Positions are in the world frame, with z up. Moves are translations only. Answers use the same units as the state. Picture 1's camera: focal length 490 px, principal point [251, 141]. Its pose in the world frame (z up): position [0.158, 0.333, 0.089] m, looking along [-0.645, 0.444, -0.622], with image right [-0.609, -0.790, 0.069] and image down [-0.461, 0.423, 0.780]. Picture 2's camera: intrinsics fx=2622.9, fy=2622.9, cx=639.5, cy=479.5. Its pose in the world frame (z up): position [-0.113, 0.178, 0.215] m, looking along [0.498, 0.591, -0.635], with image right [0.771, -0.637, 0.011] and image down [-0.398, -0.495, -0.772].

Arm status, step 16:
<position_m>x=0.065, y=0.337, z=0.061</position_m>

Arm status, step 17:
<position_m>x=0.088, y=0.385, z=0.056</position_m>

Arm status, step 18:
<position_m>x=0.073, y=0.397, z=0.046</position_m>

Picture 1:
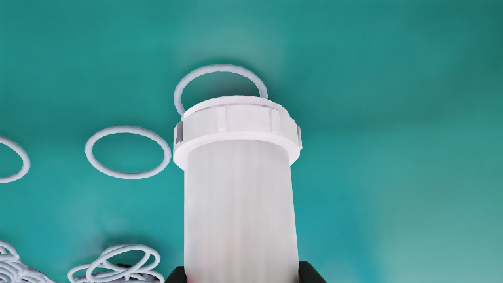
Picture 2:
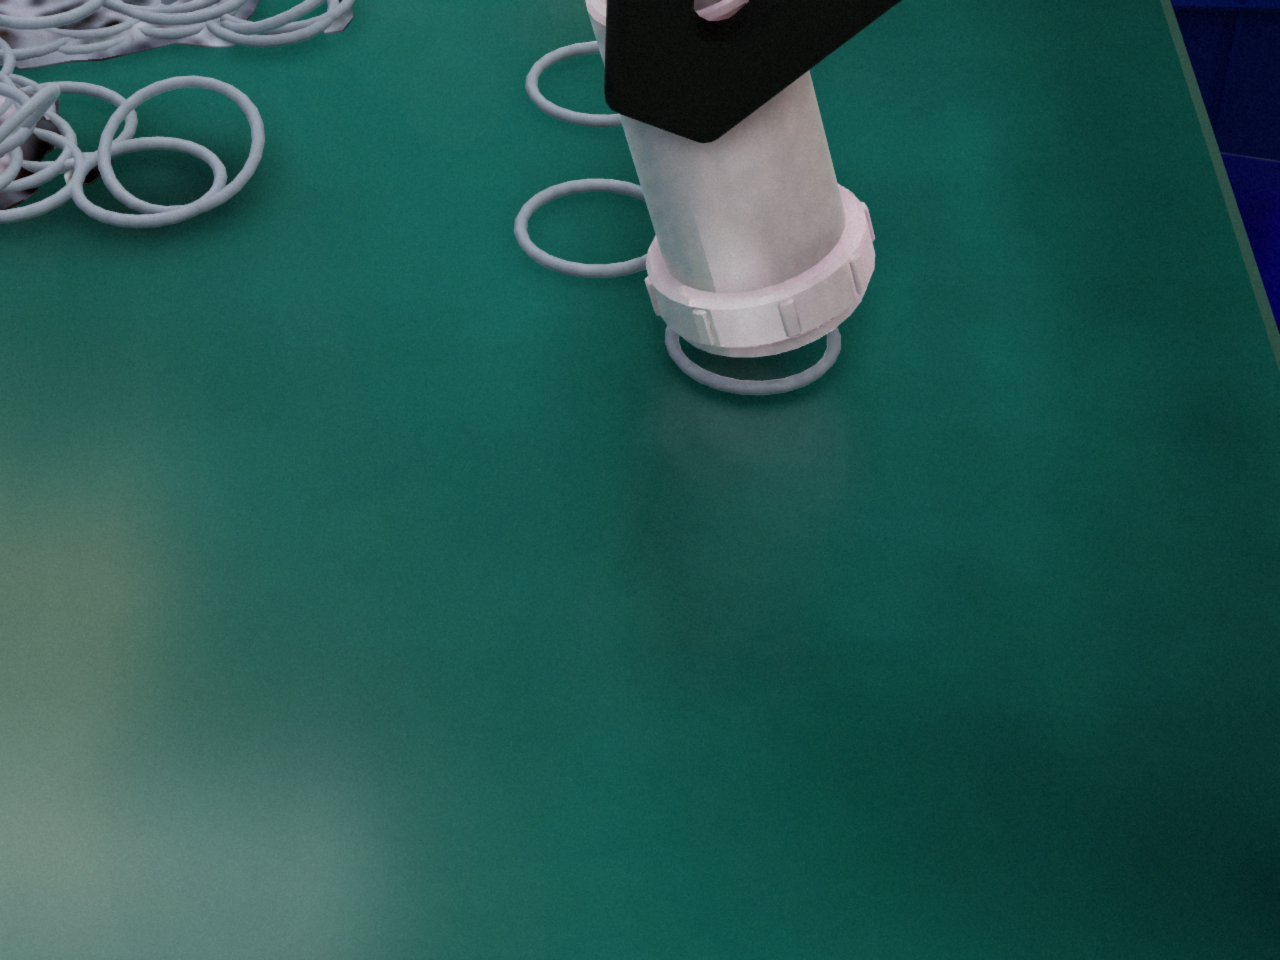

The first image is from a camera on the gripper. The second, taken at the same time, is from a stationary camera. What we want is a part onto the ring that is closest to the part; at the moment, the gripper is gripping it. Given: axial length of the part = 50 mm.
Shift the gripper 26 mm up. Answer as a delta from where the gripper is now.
x=0.000, y=0.000, z=0.026

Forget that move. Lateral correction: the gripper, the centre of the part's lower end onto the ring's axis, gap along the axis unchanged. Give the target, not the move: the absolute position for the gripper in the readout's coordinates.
x=0.074, y=0.401, z=0.046

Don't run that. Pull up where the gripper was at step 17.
x=0.088, y=0.385, z=0.056
